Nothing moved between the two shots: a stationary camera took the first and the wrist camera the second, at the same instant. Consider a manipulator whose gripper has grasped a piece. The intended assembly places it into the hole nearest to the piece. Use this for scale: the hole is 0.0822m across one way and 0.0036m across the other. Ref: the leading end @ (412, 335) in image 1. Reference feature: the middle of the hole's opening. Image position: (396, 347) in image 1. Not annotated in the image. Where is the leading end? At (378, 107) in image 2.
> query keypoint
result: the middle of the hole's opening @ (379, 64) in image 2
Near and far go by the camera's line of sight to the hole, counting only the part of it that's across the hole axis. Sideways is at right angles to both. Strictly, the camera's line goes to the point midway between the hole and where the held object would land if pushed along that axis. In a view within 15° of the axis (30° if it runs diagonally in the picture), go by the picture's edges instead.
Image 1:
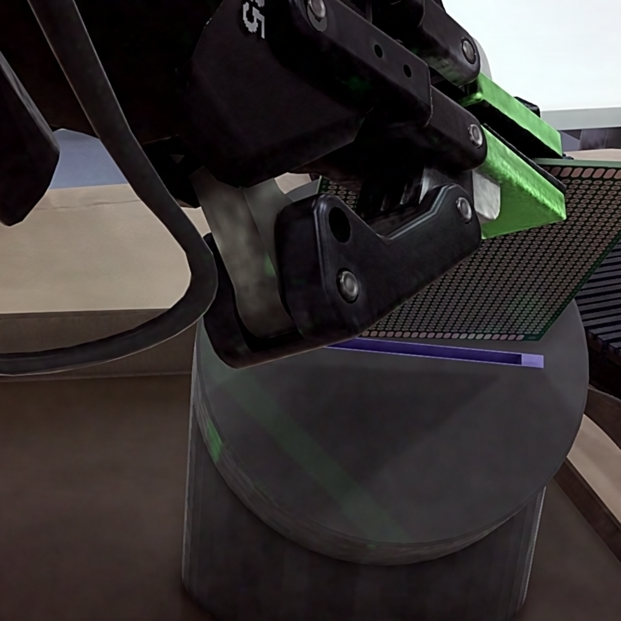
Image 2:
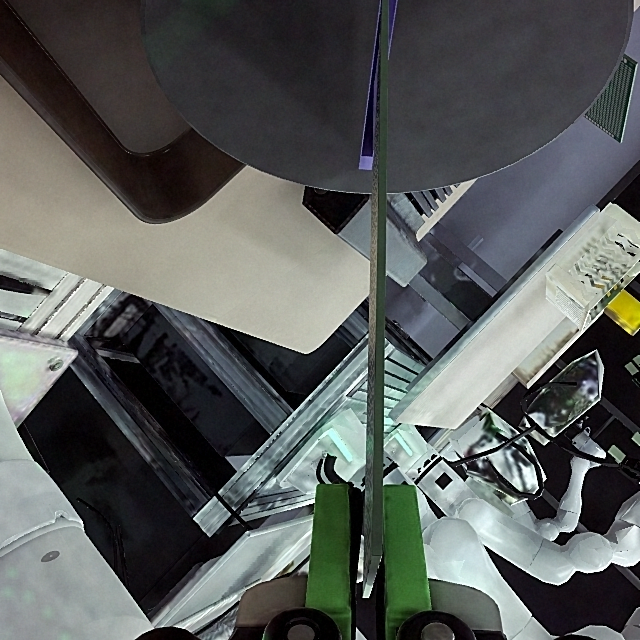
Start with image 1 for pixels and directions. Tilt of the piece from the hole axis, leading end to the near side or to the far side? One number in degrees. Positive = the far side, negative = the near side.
1

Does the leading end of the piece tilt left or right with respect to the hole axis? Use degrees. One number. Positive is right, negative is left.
1

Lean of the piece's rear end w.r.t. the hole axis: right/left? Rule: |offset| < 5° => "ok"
ok

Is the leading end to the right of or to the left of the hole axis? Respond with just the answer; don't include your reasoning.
Right

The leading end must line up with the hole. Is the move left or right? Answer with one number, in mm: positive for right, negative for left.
-2.7

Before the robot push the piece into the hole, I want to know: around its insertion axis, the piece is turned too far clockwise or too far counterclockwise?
Too far counterclockwise

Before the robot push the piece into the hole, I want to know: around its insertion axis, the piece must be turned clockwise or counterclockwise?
Clockwise

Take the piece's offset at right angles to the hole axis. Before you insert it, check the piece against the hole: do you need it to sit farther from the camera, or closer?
Closer
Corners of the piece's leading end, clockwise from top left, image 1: (284, 330), (538, 336), (538, 341), (284, 335)
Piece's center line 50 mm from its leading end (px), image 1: (443, 276)
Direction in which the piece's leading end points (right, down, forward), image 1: [-0.10, 0.35, 0.93]
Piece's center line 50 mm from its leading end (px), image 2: (375, 271)
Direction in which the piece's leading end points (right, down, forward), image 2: [0.05, -0.91, 0.42]
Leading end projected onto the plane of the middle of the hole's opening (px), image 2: (379, 72)
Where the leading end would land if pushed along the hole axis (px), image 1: (405, 348)

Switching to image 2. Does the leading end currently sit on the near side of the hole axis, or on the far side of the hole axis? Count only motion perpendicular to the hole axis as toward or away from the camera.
Far side

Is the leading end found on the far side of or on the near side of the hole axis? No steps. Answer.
Far side
